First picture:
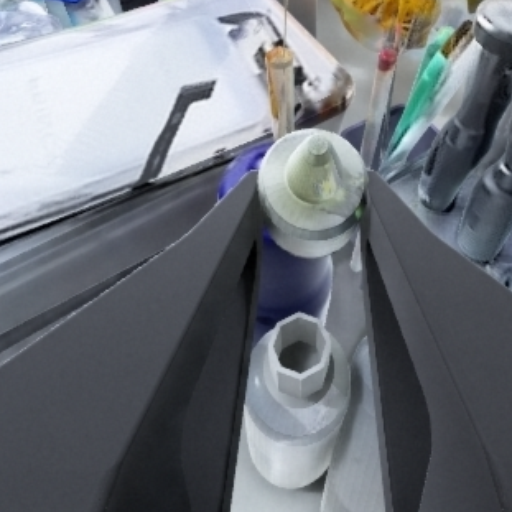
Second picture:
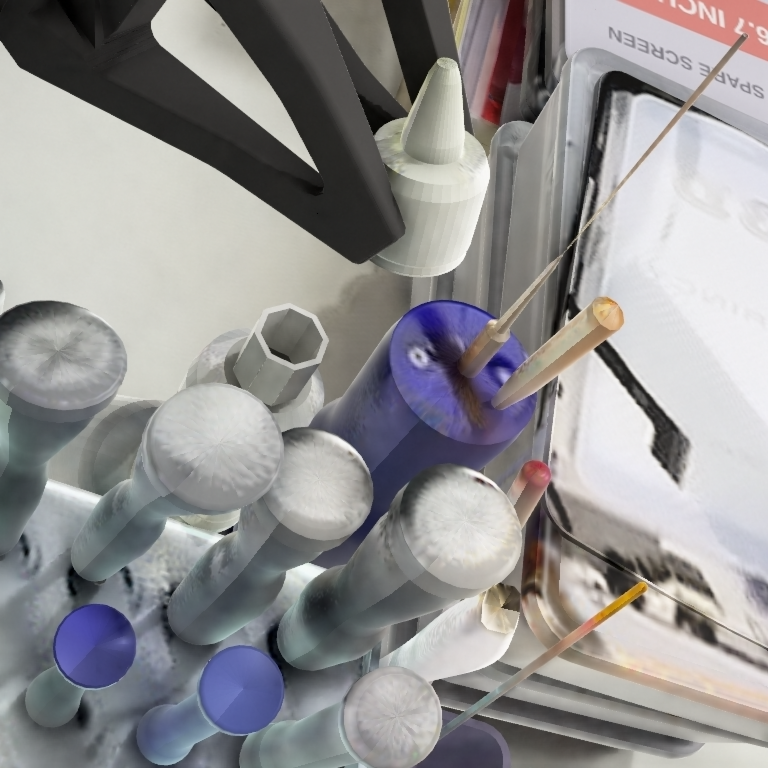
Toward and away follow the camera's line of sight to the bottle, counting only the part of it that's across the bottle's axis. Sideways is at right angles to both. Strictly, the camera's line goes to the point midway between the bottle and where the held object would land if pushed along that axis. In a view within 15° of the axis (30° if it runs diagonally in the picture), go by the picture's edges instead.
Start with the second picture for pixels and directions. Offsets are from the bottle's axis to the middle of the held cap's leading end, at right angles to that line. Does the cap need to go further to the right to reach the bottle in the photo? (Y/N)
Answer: N
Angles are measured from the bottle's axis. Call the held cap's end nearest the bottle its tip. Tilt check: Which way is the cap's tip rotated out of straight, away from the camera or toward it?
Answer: The tip is rotated 4° toward the camera.
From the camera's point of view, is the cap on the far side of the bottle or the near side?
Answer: The near side
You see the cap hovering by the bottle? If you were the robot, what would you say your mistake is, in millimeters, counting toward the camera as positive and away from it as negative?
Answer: +5 mm
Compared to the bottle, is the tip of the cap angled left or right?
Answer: Right.
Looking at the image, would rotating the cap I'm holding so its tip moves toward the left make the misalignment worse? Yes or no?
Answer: No
